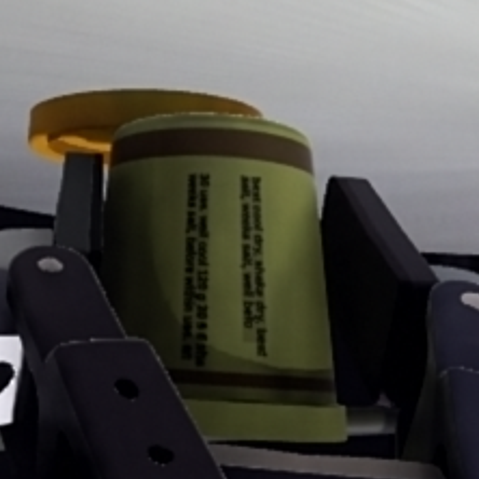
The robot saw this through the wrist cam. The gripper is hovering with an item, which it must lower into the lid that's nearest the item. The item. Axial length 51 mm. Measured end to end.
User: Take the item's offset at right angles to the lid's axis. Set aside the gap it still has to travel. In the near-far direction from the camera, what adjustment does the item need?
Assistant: Move it farther from the camera.
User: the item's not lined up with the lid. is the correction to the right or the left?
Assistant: to the left
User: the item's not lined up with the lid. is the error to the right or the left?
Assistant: to the right
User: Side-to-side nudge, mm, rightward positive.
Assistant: -13.1 mm
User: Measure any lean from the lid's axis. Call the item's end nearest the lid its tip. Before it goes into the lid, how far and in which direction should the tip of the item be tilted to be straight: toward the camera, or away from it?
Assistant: 1.9° toward the camera
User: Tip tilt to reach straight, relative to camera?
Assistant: 1.9° toward the camera.
